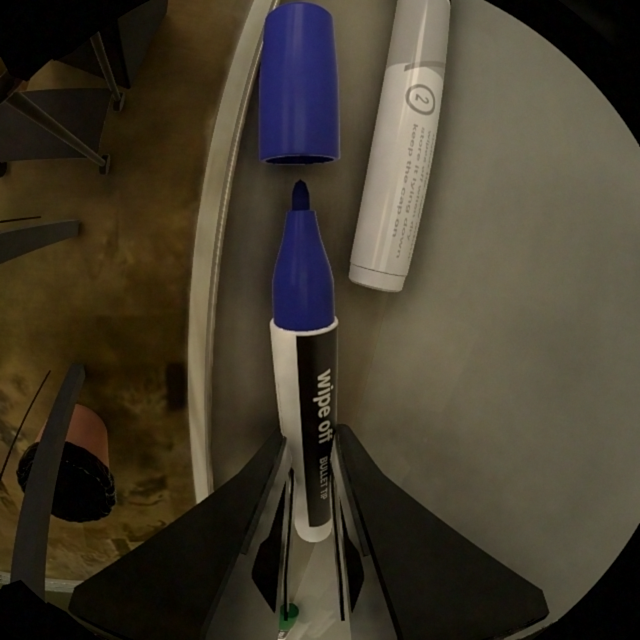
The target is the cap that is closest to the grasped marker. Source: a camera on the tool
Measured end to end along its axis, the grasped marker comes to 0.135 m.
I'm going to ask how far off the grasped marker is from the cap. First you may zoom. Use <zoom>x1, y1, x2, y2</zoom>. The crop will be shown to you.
<zoom>180, 110, 370, 300</zoom>
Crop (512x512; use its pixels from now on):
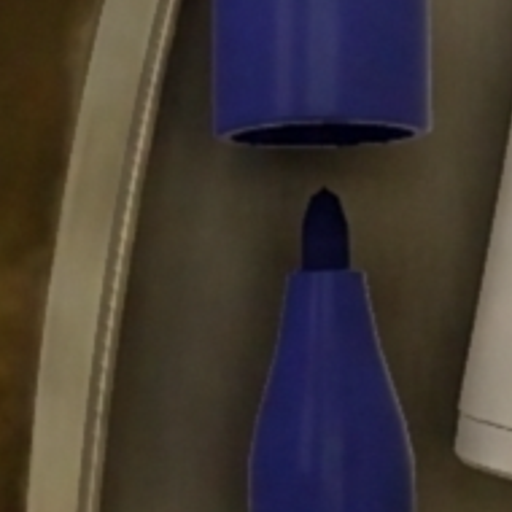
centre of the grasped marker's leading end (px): [324, 186]
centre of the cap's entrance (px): [322, 134]
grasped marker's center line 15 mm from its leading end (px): [327, 356]
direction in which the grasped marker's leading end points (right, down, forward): [-0.01, -0.93, -0.37]
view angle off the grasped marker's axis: 85°
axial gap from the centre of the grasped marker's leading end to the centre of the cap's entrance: 4 mm
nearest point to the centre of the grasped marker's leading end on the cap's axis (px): [323, 185]
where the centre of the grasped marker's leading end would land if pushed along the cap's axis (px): [323, 137]

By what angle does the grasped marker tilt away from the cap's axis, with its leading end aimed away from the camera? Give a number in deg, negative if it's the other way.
2

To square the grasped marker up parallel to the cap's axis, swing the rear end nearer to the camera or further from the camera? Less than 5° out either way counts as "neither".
neither

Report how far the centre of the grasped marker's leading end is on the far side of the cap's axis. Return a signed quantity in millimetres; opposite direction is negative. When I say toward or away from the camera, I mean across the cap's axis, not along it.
2
